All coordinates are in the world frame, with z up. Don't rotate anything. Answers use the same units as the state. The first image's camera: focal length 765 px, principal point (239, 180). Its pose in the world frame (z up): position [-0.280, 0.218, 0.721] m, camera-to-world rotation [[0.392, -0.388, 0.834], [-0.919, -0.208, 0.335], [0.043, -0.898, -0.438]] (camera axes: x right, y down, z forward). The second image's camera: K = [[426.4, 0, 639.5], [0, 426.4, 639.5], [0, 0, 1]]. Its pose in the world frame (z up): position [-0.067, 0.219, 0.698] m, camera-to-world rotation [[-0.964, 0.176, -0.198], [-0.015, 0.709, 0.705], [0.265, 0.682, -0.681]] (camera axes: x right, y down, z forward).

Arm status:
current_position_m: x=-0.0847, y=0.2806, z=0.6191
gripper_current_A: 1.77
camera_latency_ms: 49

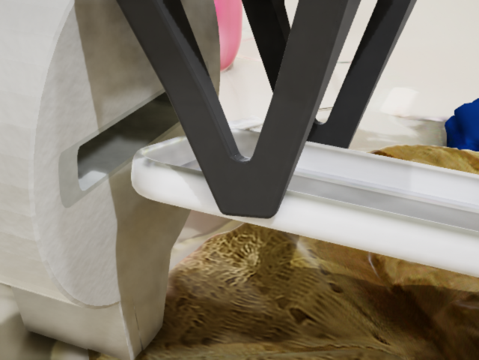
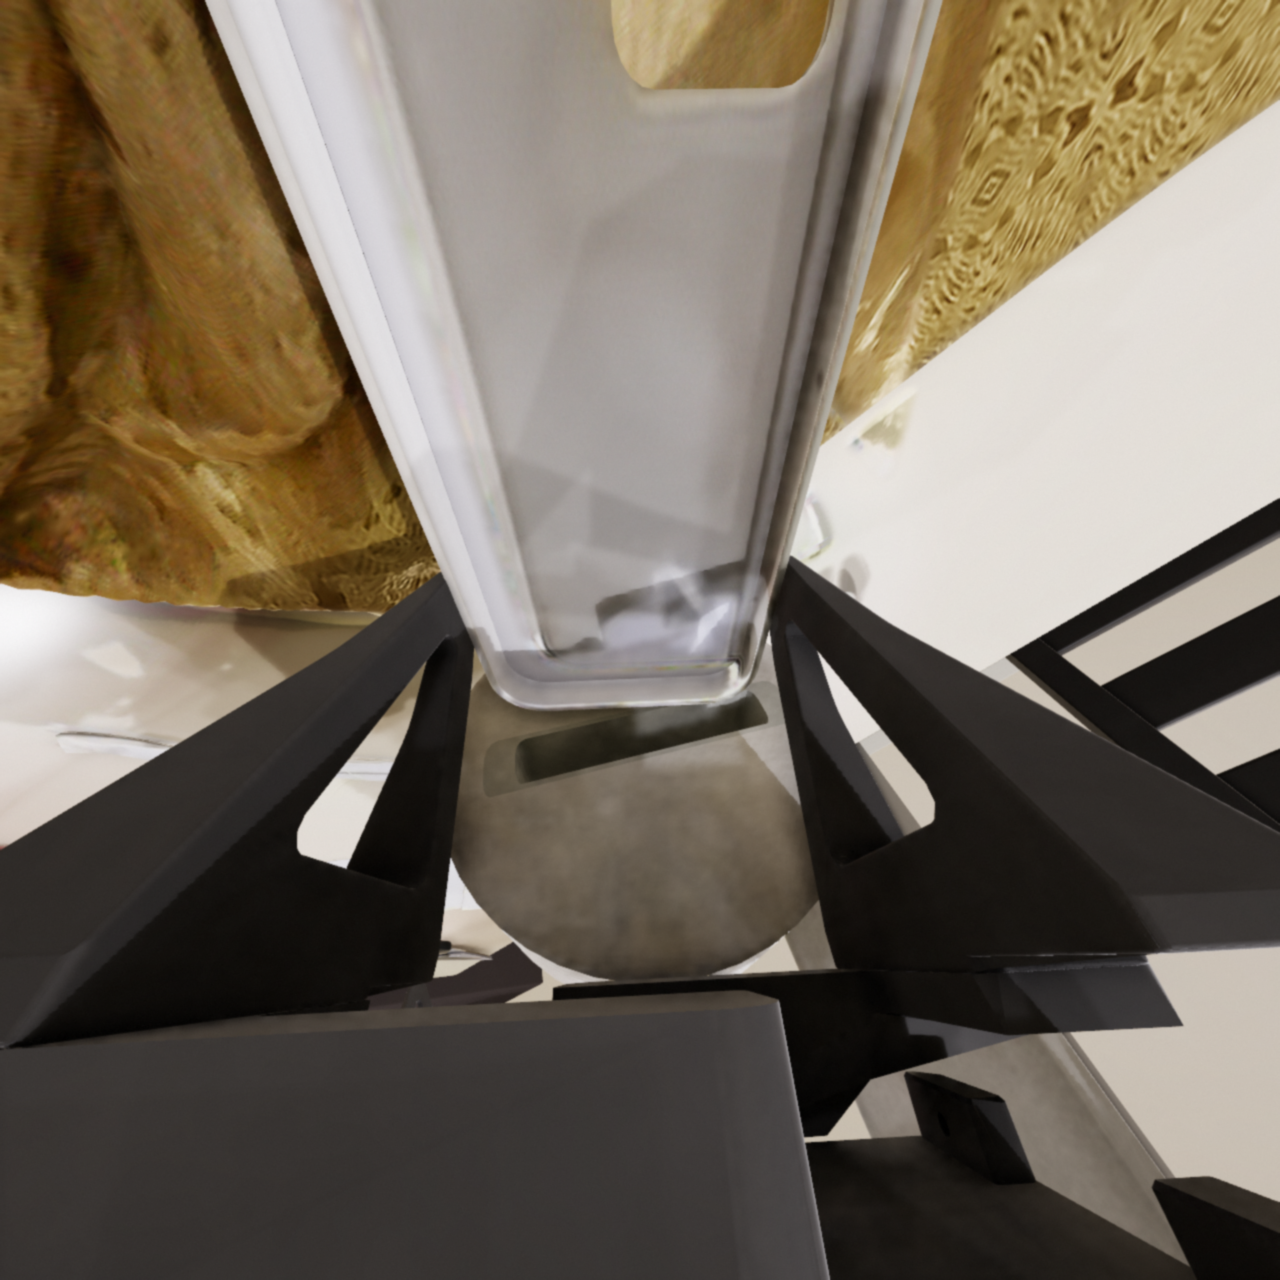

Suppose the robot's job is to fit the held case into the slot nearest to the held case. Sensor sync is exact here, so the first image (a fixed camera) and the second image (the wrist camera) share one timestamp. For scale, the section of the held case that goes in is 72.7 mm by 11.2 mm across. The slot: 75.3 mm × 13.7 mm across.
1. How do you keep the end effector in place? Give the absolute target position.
x=-0.0847, y=0.2806, z=0.6191
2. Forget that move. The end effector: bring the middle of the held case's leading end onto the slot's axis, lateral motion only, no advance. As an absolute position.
x=-0.0879, y=0.2806, z=0.6283
